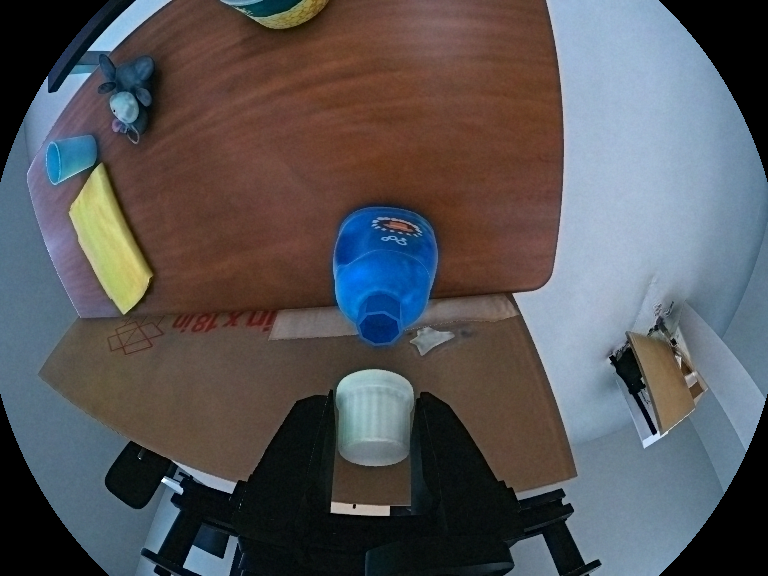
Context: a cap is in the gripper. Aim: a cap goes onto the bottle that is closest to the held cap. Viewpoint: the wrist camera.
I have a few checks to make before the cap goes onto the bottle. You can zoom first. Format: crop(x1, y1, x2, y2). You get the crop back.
crop(310, 220, 570, 480)
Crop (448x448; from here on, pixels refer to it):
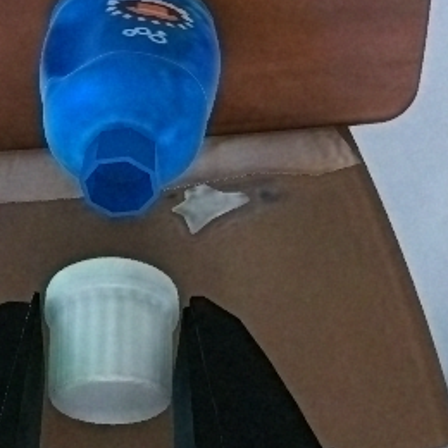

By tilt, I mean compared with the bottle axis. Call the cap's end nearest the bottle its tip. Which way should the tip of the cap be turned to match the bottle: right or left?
Right

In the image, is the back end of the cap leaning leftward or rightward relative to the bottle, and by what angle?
Rightward, 4°

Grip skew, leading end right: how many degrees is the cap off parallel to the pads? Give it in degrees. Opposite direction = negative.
0

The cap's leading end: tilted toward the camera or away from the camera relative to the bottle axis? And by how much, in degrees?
0°
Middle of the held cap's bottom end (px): [112, 296]
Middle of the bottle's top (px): [119, 188]
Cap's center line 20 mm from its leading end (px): [110, 386]
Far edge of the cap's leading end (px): [108, 330]
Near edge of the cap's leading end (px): [116, 254]
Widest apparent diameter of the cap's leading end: 131 px
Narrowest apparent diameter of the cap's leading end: 76 px
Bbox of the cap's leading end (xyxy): [47, 254, 177, 330]
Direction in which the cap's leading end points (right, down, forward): [-0.01, -0.53, 0.85]
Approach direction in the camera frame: [0.05, -0.53, 0.85]
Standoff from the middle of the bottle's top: 34.2 mm
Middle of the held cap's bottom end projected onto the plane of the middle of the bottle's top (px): [122, 186]
